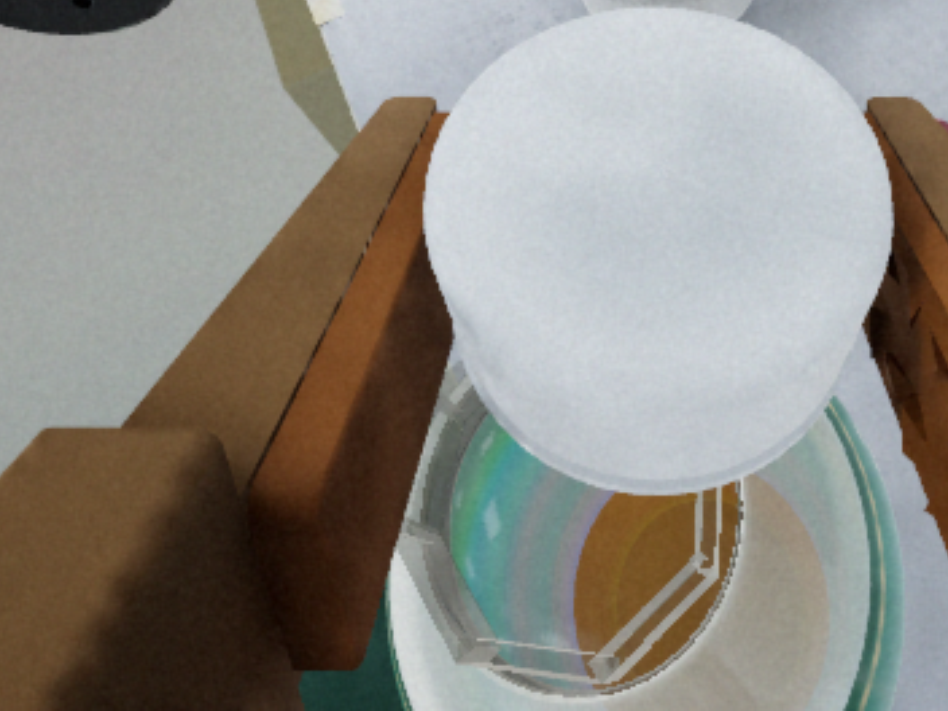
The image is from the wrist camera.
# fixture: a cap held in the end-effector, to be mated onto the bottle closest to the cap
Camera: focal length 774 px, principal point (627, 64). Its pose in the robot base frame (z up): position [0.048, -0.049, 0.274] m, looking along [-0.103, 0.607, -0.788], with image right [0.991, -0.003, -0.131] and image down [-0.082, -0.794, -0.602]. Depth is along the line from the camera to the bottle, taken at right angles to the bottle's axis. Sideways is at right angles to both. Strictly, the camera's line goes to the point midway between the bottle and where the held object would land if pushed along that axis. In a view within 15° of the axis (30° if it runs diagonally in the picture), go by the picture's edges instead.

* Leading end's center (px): (652, 278)
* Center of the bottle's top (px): (554, 471)
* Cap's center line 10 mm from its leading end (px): (655, 211)
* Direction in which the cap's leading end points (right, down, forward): [0.01, 0.66, 0.75]
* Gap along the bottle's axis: 4 mm
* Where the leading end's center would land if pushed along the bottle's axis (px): (658, 297)
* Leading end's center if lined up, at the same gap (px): (542, 460)
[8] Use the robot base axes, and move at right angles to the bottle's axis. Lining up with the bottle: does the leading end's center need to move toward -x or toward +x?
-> -x
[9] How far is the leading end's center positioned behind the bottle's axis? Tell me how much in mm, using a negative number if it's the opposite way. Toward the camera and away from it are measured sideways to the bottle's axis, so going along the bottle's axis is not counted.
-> 7
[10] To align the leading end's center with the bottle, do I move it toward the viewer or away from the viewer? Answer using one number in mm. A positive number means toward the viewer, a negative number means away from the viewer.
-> 7
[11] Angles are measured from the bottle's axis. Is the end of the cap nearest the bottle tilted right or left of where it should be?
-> left
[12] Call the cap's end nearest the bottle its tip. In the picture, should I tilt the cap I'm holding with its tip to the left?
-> No
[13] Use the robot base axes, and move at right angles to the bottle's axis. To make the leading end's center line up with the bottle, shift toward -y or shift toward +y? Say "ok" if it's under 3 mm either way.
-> -y
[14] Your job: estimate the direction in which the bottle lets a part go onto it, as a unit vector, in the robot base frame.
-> [0.00, 0.00, -1.00]
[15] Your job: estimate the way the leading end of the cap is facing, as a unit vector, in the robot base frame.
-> [-0.12, -0.06, -0.99]
